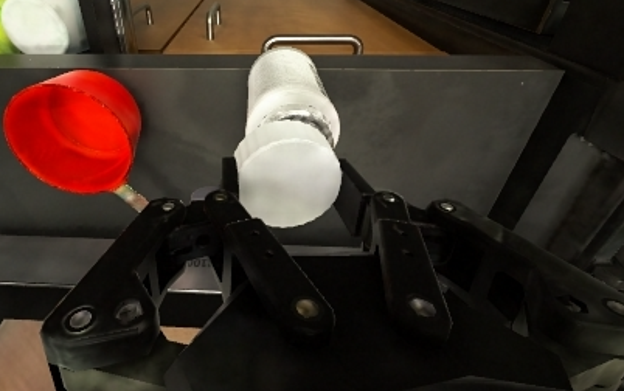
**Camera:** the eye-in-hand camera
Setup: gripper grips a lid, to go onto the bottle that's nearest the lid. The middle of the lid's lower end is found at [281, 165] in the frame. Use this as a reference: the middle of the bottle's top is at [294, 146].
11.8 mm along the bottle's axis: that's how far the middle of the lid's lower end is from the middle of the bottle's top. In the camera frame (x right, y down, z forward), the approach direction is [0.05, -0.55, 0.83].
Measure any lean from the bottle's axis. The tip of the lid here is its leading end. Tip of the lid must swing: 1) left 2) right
2
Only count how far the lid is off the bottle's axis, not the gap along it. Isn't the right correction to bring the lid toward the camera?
Yes
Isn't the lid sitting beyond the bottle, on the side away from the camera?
Yes
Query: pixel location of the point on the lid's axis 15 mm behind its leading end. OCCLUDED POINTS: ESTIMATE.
[287, 182]
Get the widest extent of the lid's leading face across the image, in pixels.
102 px
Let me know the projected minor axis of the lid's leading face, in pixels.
84 px
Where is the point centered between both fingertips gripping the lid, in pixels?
[281, 172]
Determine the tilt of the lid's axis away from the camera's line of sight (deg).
34 deg
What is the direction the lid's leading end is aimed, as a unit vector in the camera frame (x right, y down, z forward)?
[-0.05, -0.51, 0.86]
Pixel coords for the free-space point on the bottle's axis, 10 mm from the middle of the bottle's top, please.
[296, 157]
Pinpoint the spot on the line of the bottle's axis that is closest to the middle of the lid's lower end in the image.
[297, 159]
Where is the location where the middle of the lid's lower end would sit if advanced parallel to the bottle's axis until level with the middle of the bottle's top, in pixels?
[280, 153]
